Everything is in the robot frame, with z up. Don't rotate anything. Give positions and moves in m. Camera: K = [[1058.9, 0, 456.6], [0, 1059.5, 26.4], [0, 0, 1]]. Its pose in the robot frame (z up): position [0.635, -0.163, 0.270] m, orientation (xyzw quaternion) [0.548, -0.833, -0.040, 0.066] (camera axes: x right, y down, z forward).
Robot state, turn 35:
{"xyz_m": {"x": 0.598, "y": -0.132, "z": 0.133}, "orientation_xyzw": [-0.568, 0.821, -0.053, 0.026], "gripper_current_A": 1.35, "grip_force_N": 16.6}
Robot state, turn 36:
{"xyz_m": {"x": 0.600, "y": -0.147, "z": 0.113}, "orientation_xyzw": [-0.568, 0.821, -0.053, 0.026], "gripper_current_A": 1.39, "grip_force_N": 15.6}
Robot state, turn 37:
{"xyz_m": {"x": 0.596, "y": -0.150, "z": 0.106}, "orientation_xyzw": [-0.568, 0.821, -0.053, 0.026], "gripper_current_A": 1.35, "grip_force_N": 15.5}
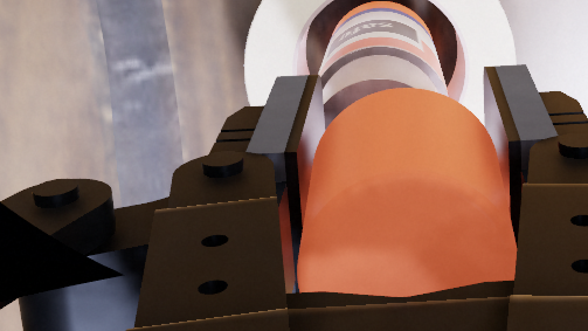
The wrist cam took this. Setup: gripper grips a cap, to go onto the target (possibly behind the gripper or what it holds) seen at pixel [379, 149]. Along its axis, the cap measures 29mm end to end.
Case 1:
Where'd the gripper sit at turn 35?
{"x": 0.598, "y": -0.132, "z": 0.133}

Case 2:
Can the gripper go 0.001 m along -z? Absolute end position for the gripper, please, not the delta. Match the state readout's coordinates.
{"x": 0.596, "y": -0.150, "z": 0.105}

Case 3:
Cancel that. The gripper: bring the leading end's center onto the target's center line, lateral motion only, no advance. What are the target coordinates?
{"x": 0.596, "y": -0.145, "z": 0.106}
